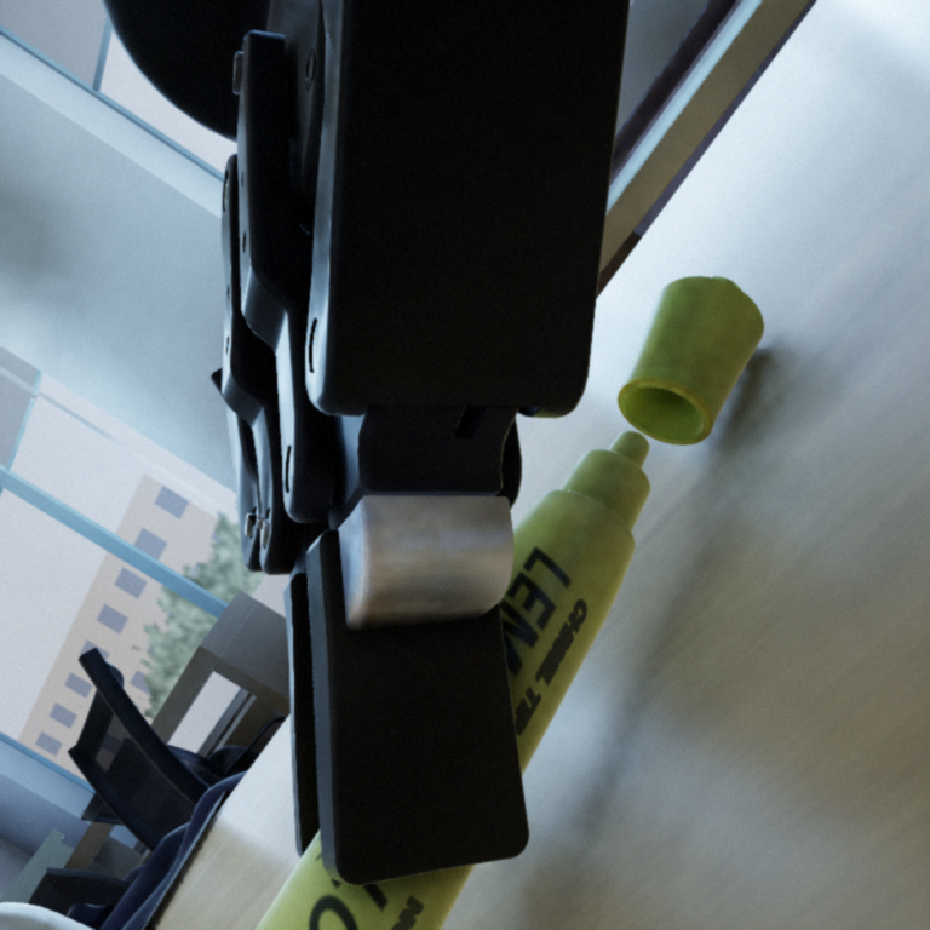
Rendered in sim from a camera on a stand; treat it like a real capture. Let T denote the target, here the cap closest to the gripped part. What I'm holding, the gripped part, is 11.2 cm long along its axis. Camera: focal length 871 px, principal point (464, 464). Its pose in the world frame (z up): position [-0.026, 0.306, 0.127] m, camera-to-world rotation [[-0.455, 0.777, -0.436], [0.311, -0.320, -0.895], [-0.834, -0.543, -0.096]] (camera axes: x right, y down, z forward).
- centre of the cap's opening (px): (663, 414)
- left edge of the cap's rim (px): (626, 397)
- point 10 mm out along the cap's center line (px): (640, 463)
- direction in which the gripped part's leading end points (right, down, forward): [0.51, -0.73, 0.46]
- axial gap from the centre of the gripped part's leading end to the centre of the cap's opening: 5 mm
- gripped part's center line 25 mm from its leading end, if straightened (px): (576, 564)
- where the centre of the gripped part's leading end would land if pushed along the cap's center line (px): (652, 407)

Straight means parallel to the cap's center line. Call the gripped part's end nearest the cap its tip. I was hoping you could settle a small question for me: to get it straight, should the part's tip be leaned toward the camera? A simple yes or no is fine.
Yes

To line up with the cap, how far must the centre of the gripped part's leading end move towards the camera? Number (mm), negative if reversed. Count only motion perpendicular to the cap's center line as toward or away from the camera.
-1

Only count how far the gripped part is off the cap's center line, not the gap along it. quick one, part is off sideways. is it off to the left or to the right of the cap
to the left

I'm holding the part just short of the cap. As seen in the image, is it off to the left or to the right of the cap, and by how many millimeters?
To the left, 2 mm

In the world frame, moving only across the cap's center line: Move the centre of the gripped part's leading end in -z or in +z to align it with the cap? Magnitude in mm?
2 mm -z

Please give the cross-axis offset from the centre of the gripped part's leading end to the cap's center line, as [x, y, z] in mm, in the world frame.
[0.0, 0.1, -2.1]

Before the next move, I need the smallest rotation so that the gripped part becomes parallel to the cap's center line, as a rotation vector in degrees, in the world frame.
[0, 4, -1]

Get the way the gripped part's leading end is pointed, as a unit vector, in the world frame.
[-1.00, -0.02, -0.08]
